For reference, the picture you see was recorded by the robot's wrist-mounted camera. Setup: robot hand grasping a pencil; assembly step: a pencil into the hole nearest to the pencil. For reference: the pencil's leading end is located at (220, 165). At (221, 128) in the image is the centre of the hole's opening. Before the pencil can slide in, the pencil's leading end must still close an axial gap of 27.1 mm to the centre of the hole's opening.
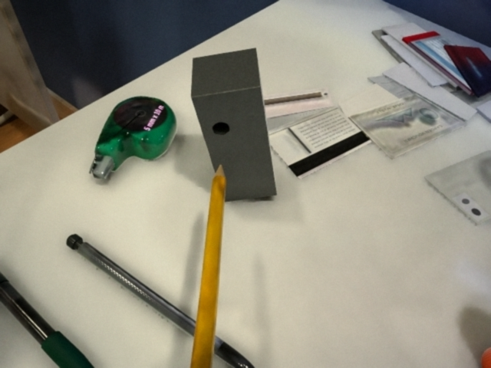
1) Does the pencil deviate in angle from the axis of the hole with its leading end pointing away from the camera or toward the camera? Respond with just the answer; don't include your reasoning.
away
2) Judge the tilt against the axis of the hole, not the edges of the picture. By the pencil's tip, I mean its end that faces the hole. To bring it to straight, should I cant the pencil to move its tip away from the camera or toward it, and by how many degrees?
Tip toward the camera, 12°
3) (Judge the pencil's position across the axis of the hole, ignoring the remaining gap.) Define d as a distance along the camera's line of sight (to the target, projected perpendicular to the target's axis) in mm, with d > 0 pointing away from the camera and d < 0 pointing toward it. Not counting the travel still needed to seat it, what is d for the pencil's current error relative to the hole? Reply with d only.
1.8
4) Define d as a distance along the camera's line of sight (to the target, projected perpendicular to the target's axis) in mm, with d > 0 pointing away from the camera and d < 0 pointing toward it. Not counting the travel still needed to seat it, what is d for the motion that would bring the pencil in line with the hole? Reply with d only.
-1.8
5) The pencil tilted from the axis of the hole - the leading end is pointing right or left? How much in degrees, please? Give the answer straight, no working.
right, 4 degrees
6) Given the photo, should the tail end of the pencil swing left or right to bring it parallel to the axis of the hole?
right
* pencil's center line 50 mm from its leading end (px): (214, 229)
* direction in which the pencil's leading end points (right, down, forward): [0.01, -0.62, 0.79]
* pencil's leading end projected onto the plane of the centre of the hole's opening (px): (220, 131)
